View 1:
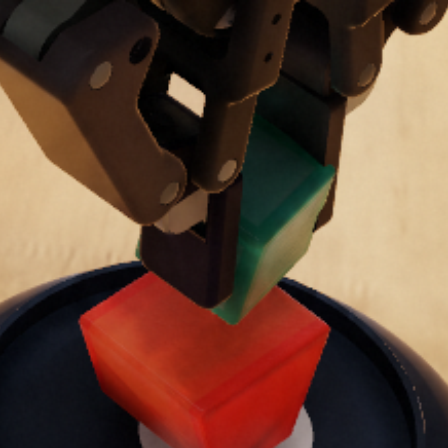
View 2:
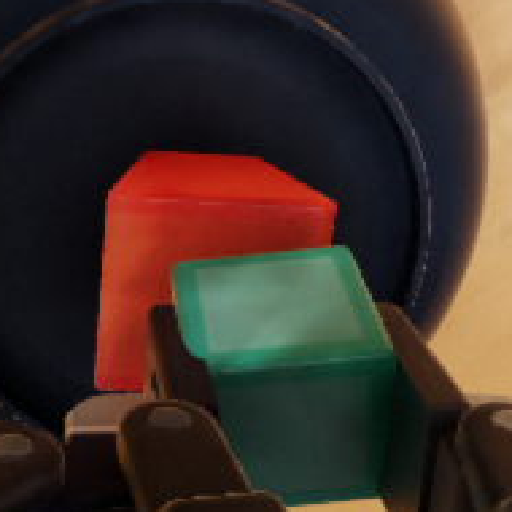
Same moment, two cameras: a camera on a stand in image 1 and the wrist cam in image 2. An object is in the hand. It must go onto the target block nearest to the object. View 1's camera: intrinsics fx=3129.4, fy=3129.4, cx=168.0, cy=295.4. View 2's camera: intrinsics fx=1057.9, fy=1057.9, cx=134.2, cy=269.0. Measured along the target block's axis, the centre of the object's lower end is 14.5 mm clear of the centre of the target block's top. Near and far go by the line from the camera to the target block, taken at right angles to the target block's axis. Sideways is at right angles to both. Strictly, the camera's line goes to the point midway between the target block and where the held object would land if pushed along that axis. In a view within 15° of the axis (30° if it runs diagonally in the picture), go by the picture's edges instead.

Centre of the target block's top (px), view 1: (205, 320)
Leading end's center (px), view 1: (220, 254)
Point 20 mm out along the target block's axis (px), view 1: (212, 254)
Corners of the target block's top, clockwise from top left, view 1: (77, 315), (208, 230), (333, 325), (201, 415)
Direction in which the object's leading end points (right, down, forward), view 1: [-0.18, 0.58, 0.79]
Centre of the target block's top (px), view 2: (213, 300)
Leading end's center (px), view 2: (261, 322)
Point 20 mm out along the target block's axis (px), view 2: (231, 349)
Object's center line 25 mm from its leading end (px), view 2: (288, 419)
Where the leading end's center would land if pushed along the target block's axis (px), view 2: (246, 288)
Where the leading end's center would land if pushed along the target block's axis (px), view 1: (215, 301)

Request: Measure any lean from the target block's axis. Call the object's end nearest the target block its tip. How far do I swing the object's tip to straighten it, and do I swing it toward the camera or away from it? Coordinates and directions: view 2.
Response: 9°, away from the camera

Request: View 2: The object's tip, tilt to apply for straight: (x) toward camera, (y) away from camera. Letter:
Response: y

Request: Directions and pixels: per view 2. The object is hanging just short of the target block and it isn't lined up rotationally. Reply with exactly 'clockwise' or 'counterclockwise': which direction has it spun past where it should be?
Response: counterclockwise

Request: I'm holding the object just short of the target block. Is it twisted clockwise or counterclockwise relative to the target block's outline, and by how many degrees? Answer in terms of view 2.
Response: Counterclockwise, 10 degrees.

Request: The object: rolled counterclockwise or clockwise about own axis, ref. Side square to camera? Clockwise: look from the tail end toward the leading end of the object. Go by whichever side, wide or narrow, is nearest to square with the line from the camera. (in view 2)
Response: Clockwise

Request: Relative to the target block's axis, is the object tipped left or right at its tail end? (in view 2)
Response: Left

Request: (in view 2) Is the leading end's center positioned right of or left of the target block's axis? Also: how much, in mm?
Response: Right, 6.2 mm

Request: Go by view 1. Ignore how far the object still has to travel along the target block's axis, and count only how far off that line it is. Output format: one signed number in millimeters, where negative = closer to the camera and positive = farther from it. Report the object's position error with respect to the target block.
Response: 5.9

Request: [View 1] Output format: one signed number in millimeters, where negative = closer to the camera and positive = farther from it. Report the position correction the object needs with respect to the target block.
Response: -5.9

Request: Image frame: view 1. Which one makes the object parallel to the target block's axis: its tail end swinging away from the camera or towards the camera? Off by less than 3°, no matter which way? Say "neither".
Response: Away

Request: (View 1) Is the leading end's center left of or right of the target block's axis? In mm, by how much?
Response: Right, 1.8 mm

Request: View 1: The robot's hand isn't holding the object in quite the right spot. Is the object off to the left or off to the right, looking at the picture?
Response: It's off to the right.
